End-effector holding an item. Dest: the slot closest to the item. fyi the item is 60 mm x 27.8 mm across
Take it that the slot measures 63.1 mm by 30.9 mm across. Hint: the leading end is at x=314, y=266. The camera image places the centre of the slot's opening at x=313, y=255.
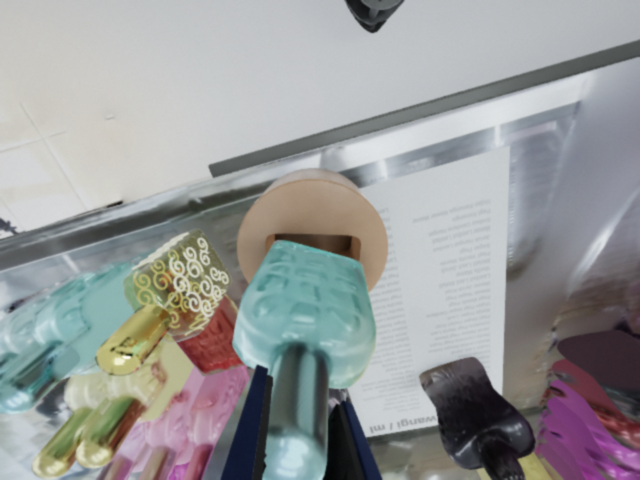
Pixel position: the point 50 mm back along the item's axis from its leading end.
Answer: x=307, y=317
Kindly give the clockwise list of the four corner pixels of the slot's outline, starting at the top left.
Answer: x=264, y=232, x=362, y=235, x=357, y=276, x=266, y=274
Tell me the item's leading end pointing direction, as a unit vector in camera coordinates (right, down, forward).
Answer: [0.05, -0.37, 0.93]
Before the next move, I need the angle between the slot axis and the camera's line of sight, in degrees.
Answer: 27°
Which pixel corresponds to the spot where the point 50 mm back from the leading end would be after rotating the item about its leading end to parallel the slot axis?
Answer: x=314, y=318
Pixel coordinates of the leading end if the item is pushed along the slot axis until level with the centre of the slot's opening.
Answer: x=314, y=262
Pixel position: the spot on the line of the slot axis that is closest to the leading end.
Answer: x=312, y=259
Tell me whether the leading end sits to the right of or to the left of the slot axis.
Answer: right
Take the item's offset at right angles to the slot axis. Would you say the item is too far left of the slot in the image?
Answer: No
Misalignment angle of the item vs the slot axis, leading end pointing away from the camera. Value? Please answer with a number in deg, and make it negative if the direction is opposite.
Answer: 1
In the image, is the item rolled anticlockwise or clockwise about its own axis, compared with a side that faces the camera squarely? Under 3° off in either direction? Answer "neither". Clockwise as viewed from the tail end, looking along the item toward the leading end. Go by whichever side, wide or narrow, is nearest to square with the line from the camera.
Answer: clockwise
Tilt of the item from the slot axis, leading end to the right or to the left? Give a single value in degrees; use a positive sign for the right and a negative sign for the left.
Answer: 4
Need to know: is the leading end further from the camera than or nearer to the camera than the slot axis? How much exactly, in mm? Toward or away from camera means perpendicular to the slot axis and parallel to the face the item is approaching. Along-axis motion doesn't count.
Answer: further, 5.5 mm
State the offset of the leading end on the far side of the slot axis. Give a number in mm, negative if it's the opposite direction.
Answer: 5.5
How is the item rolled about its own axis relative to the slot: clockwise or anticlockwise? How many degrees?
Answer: clockwise, 14°
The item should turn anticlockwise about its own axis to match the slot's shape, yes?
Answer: yes
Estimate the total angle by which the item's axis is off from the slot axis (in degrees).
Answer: 4°
